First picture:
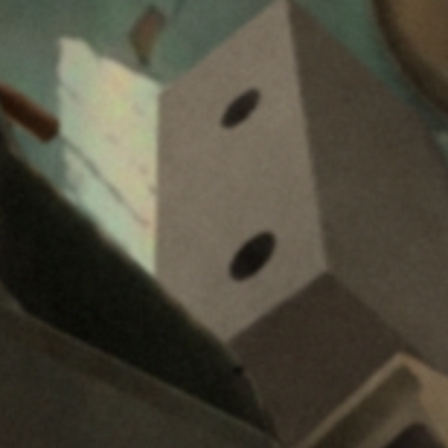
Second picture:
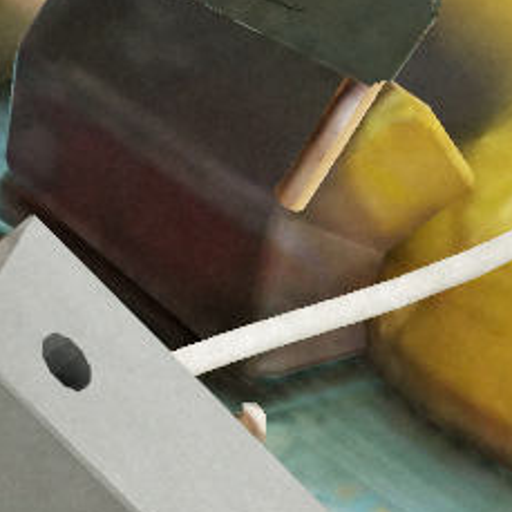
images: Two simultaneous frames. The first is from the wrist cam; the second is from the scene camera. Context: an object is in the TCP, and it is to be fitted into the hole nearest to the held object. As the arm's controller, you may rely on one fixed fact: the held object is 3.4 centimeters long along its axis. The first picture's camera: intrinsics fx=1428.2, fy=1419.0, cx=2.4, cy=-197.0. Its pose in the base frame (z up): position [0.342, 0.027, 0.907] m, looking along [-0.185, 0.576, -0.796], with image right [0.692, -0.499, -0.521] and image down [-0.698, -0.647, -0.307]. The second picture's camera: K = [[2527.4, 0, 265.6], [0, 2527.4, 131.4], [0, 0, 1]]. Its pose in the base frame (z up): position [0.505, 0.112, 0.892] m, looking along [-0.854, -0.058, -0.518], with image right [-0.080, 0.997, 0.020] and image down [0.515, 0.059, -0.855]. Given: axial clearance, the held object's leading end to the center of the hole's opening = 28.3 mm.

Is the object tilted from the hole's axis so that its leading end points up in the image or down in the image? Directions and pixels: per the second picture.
down
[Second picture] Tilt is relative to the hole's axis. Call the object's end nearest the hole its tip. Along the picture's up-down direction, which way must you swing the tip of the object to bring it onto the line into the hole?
Upward
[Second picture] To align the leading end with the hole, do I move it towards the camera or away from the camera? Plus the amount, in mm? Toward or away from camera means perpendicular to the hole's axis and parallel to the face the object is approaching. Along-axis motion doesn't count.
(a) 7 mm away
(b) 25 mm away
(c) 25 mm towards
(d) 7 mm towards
d
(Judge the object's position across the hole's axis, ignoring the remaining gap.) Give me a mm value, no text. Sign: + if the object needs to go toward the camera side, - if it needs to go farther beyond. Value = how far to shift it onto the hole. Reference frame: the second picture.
7
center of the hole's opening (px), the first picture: x=252, y=256
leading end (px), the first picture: x=51, y=130
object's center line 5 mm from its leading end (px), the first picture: x=20, y=114
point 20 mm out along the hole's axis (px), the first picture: x=137, y=154
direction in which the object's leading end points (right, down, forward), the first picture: [0.75, 0.51, 0.42]
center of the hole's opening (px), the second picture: x=66, y=361
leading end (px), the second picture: x=287, y=201
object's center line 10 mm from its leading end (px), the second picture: x=335, y=125
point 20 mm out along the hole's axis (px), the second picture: x=199, y=256
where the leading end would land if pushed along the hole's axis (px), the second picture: x=100, y=348
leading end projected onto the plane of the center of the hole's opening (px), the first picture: x=211, y=271
